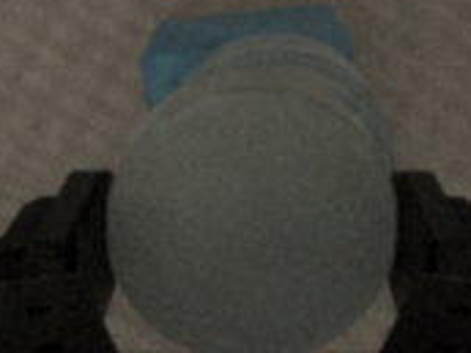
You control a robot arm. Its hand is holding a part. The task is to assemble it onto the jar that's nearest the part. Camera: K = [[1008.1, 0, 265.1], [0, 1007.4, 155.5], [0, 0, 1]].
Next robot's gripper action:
Move the part 6 mm to the right and 3 mm further from the camera. Then guide it straight on.
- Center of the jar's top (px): (279, 188)
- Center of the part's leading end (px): (251, 198)
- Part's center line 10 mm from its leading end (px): (251, 216)
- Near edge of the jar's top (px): (272, 77)
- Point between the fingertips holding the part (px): (251, 230)
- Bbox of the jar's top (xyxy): [167, 79, 390, 291]
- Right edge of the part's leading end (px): (385, 189)
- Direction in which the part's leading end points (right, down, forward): [-0.02, -0.28, 0.96]
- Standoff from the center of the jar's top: 12 mm
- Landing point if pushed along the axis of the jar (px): (251, 178)
